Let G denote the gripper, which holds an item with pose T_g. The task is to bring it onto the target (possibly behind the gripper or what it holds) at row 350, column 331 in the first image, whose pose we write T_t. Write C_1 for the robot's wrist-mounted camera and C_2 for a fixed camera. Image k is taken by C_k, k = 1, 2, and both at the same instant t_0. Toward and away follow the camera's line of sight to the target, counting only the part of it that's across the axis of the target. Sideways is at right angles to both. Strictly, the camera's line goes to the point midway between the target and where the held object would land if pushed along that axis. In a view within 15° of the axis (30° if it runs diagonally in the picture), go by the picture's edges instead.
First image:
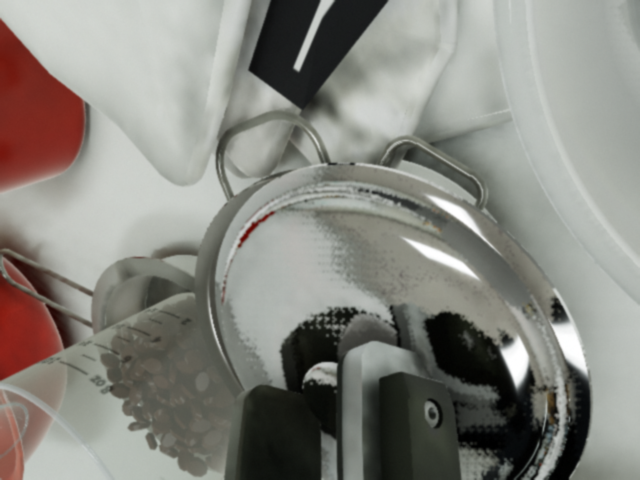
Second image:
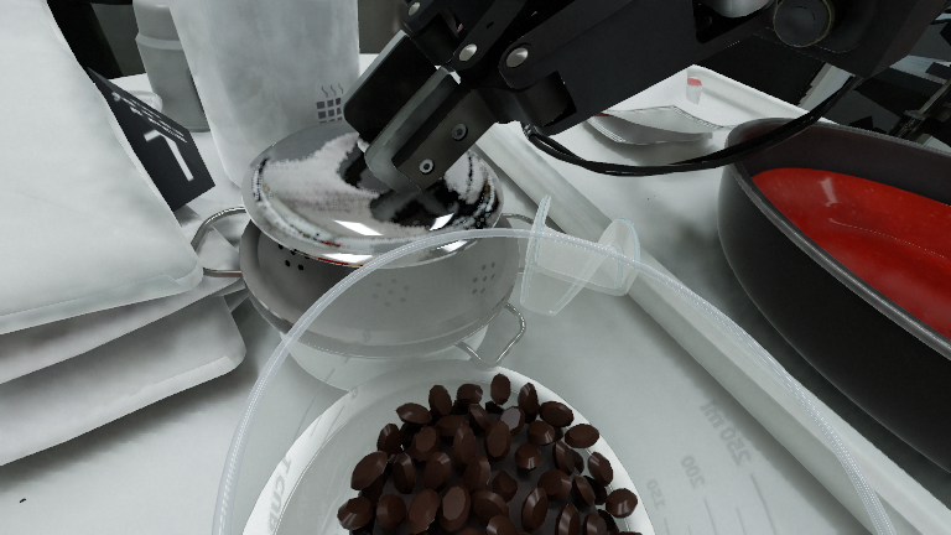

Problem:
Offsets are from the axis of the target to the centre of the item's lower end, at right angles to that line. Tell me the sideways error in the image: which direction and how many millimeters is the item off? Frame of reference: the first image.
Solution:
Right, 9 mm

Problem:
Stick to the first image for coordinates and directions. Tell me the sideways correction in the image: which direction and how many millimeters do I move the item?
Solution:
Left, 9 mm

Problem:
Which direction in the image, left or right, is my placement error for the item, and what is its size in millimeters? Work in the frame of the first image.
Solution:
Right, 9 mm

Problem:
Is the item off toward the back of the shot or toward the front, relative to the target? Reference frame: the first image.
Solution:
Toward the front
